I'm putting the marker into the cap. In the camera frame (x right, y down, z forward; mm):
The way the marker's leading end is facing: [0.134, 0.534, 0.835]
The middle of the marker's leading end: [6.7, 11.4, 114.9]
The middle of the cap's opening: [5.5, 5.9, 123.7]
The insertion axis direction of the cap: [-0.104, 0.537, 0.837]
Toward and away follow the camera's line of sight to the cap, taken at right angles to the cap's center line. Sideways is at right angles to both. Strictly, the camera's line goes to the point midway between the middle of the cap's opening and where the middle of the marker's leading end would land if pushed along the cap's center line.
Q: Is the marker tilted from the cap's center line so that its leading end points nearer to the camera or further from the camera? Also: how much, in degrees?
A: further, 4 degrees
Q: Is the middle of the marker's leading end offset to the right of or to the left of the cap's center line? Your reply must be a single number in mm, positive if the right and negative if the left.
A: 3.3
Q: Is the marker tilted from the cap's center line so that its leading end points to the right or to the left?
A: right
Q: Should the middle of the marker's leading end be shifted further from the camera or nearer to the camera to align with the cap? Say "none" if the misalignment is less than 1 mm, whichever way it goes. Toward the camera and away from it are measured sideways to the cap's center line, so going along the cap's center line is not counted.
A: further
